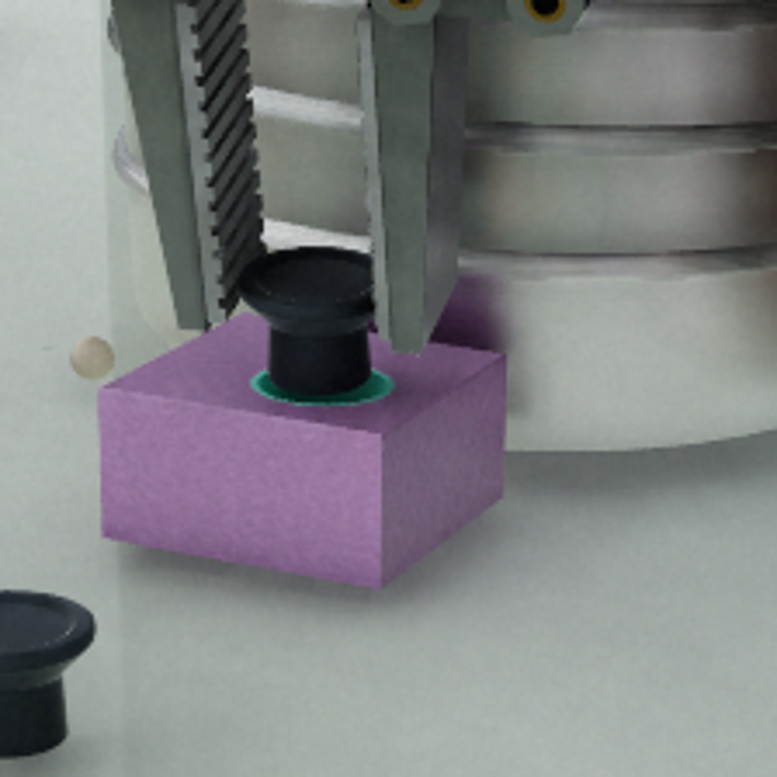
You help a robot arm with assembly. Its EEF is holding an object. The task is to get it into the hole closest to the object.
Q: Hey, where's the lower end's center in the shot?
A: (319, 374)
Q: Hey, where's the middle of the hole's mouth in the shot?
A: (322, 383)
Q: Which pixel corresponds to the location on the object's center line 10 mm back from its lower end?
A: (318, 316)
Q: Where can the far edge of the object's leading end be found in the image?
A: (319, 353)
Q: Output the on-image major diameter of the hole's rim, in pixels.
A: 130
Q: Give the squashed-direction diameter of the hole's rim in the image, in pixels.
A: 39
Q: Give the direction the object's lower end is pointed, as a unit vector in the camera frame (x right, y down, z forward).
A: [-0.04, 0.85, 0.53]
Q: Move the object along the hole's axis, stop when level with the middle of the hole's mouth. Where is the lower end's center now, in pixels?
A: (319, 386)
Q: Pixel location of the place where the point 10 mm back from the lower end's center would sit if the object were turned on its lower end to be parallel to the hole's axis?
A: (319, 313)
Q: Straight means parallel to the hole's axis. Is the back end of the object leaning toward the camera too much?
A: Yes
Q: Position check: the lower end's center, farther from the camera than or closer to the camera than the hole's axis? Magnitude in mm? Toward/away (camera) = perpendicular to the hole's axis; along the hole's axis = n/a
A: 1.6 mm closer
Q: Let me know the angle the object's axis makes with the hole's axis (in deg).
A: 8
